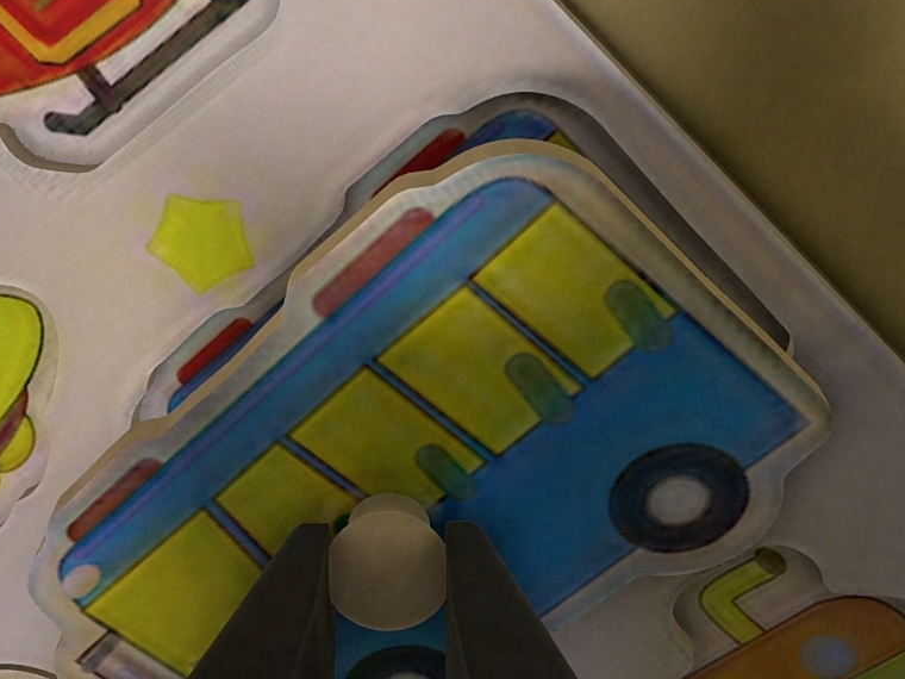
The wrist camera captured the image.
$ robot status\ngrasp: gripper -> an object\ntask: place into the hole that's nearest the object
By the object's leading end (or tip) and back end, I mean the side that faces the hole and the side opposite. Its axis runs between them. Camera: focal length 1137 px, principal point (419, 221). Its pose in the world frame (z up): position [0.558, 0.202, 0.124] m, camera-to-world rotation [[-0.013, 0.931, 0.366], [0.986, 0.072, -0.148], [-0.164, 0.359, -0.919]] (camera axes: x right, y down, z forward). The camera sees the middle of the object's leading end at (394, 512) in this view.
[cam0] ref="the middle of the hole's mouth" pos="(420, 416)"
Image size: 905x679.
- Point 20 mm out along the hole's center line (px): (388, 514)
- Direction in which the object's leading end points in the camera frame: [0.00, -0.44, 0.90]
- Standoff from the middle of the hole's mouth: 24 mm
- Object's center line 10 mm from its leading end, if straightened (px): (374, 576)
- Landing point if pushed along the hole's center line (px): (430, 395)

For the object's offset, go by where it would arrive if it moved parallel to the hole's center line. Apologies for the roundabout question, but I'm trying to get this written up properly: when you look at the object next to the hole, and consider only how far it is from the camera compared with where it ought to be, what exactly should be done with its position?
Move it farther from the camera

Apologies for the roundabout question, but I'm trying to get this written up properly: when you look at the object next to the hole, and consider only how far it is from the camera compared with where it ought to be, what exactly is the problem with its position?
It's too close to the camera

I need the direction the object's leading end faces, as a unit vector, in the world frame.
[-0.08, -0.17, -0.98]

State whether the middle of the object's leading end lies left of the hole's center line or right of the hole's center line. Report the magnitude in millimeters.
0 mm

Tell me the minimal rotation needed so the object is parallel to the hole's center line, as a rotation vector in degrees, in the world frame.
[10, -5, 0]

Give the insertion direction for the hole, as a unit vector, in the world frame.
[0.00, 0.00, -1.00]

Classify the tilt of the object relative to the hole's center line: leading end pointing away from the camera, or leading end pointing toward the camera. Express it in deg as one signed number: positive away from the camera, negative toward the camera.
-2

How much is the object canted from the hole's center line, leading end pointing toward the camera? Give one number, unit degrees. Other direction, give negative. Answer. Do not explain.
2

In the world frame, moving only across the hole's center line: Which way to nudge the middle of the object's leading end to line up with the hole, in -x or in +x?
+x
